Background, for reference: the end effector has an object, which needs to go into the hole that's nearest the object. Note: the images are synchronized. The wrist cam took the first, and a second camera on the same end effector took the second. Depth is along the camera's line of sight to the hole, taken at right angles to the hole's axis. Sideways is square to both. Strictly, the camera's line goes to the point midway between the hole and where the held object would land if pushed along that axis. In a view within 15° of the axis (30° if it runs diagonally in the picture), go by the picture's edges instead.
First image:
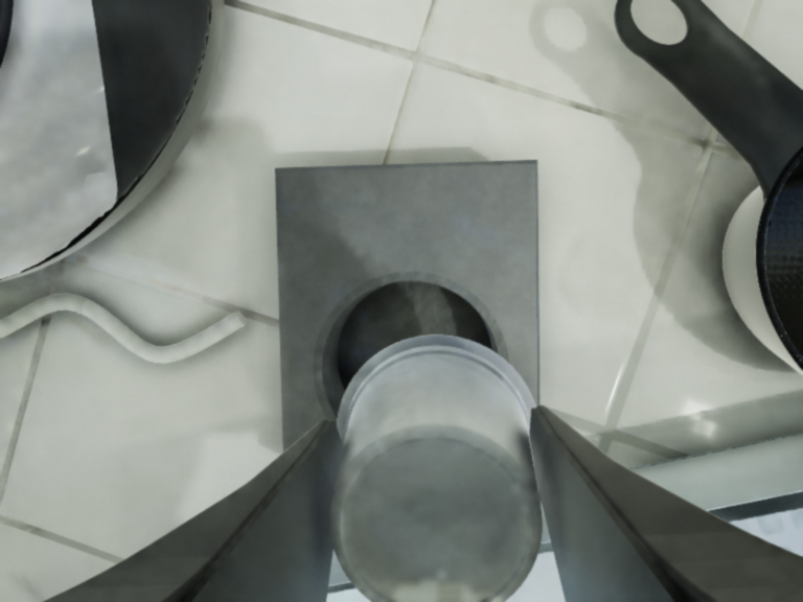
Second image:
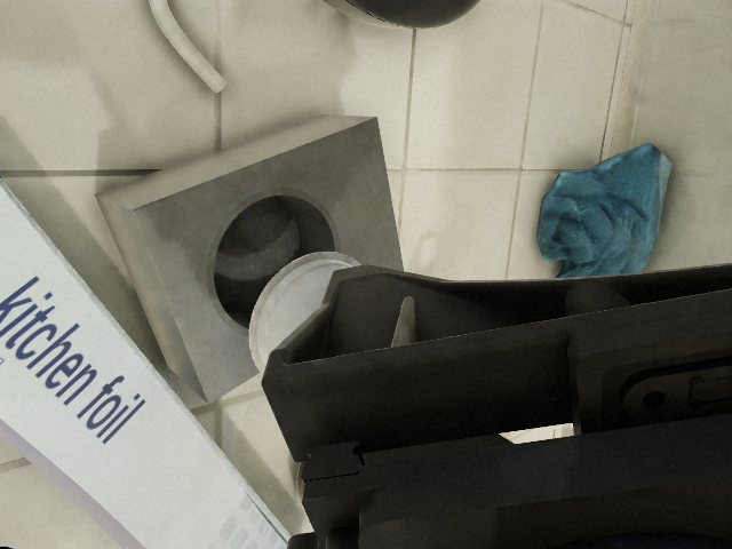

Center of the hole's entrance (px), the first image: [410, 369]
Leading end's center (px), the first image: [437, 434]
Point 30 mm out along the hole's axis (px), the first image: [404, 388]
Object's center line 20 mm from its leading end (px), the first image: [436, 466]
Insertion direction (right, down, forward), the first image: [0.07, -0.05, 1.00]
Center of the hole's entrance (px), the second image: [279, 265]
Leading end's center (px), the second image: [317, 322]
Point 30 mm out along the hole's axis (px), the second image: [323, 283]
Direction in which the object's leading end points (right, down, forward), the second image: [-0.57, -0.27, 0.78]
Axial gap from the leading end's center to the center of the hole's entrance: 37 mm
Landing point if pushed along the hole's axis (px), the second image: [263, 294]
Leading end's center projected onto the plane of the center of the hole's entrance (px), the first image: [437, 402]

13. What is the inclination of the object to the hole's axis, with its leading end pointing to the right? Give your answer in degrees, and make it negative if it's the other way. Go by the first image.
0.4

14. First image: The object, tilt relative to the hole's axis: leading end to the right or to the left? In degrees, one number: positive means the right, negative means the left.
0.4

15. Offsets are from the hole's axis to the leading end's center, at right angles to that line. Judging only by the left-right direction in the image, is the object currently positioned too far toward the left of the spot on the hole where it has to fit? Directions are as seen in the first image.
No

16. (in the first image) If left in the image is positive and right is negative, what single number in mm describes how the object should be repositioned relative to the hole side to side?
+9 mm

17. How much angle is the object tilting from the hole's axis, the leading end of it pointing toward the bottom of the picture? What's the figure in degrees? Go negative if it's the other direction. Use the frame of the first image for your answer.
-5.6

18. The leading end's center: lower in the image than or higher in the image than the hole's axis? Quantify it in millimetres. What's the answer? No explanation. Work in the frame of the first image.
10 mm lower

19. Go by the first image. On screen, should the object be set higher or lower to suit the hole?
higher
